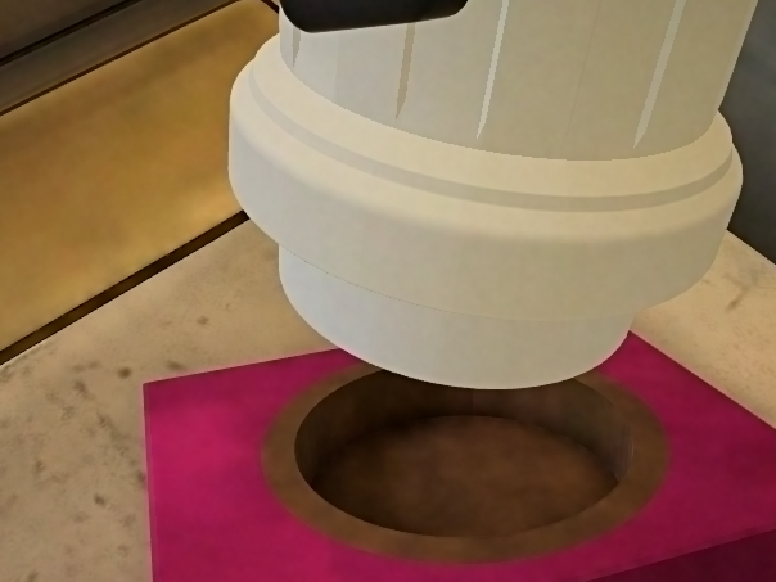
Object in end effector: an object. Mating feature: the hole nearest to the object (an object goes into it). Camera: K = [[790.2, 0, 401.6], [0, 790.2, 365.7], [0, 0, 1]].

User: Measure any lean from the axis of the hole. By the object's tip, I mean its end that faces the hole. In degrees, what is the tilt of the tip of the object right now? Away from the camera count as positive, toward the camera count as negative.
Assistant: +12°
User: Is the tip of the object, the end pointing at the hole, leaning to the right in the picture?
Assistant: No
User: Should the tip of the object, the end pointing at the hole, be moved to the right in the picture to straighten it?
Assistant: Yes
